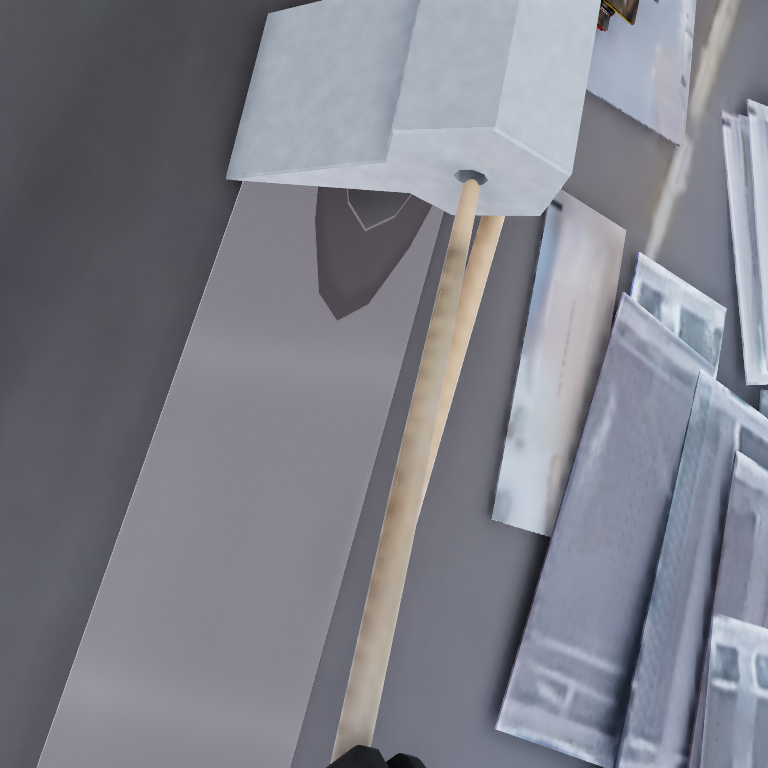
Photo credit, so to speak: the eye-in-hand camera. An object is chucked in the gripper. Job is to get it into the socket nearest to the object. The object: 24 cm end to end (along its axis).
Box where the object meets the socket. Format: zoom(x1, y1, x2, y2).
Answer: zoom(390, 120, 600, 330)
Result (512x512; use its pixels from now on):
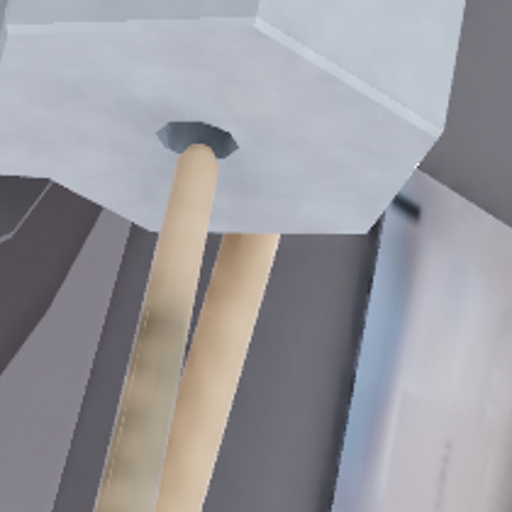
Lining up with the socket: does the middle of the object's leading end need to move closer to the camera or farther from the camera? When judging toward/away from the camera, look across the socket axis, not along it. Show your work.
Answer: Leading end at (200, 151), socket at (197, 140)
Gap along the axis ≈ 2.0 mm
Pushed straight in, it lands at (205, 127)
Its miss has a component of 14.4 px closer to the camera
Scale that way ≈ 6.03 px/mm
Offset = 14.4 / 6.03 = 2.4 mm
Final answer: farther
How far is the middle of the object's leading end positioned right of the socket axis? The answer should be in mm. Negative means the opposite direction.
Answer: +0.4
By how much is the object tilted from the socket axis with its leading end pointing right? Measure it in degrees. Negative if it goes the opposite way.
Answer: +1
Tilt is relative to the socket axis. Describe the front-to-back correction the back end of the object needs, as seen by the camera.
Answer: Leaning away from the camera
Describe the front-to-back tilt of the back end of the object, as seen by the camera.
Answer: Leaning toward the camera
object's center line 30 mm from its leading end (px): (124, 511)
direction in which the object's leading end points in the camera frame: [0.21, -0.91, 0.35]
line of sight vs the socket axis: 64°
